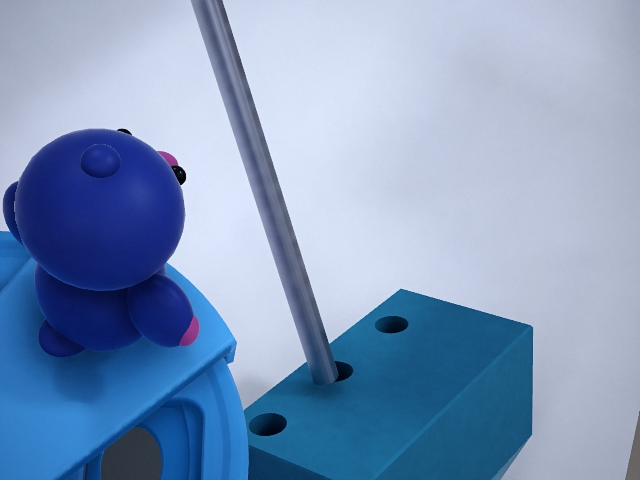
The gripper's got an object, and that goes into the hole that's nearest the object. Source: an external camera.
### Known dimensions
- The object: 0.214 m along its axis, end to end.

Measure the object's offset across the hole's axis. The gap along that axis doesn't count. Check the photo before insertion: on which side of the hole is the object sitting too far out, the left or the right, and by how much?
The left, 1.9 mm
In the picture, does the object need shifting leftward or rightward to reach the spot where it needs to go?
It needs shifting rightward.
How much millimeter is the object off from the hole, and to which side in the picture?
1.9 mm to the left
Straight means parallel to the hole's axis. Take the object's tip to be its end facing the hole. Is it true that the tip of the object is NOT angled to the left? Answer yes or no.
yes
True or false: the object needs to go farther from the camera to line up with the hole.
True
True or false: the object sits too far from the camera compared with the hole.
False
